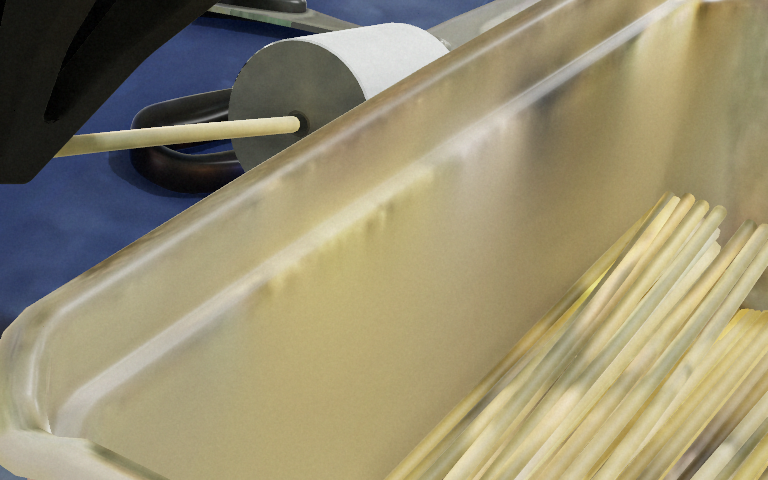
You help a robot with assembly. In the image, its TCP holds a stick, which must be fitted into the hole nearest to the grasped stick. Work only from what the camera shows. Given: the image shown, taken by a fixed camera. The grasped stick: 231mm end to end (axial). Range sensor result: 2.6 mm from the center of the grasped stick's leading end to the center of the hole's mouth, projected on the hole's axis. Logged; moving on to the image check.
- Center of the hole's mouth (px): [297, 123]
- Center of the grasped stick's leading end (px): [292, 124]
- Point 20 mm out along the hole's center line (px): [251, 134]
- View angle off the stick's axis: 30 degrees
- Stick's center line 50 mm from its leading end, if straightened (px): [169, 152]
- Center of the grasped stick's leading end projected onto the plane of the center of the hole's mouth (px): [298, 122]
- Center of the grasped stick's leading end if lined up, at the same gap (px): [292, 125]
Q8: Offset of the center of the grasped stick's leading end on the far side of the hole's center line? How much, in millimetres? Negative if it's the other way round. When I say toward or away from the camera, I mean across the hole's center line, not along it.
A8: -0.3
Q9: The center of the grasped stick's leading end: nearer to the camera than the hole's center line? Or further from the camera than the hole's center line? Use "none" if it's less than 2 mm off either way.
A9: none
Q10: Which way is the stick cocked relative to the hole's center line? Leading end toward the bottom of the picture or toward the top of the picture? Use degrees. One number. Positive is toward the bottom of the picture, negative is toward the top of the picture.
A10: 3
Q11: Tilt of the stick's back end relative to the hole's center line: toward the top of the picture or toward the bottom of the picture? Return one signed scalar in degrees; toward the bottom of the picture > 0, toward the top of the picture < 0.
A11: -3
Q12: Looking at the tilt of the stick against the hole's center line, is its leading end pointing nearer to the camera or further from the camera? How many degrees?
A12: Further, 3 degrees
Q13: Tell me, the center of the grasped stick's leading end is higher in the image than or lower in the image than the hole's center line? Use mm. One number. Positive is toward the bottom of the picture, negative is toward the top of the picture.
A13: -0.2
